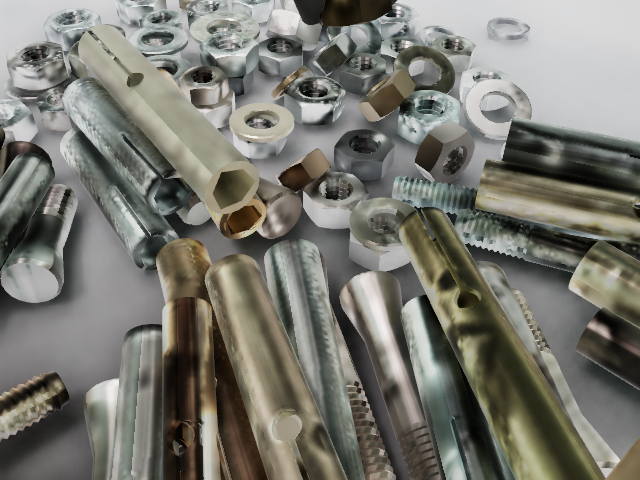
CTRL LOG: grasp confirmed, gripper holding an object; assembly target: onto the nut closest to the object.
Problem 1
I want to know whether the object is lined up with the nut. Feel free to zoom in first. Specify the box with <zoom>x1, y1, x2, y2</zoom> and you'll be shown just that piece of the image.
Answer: <zoom>190, 0, 450, 260</zoom>
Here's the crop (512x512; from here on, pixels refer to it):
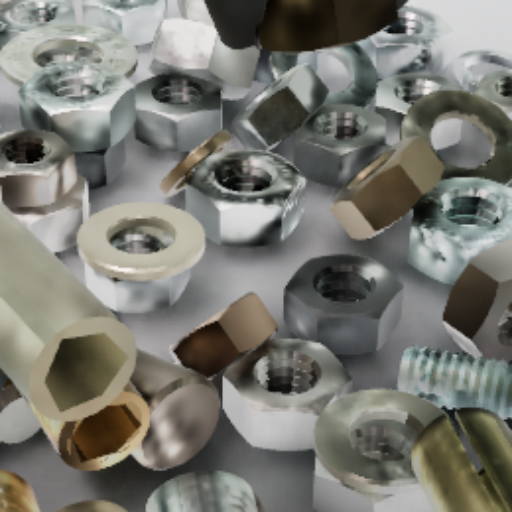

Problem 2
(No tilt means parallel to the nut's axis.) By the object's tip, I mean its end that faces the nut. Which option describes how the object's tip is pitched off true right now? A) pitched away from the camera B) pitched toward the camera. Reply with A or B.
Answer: B

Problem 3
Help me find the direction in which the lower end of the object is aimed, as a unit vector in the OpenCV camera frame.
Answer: [0.17, 0.83, 0.54]

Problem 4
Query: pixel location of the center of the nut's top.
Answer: [344, 283]

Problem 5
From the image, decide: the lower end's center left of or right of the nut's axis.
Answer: left

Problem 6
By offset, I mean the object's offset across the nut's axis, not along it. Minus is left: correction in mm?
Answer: 4 mm

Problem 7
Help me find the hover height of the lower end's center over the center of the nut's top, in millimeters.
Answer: 30

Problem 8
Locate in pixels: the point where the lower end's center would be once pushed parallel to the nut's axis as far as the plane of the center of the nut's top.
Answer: [311, 260]

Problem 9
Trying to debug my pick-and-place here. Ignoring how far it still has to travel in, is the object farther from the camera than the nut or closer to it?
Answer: Farther

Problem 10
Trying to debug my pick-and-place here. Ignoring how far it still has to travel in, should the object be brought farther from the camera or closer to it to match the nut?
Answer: Closer

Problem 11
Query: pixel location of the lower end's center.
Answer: [321, 31]
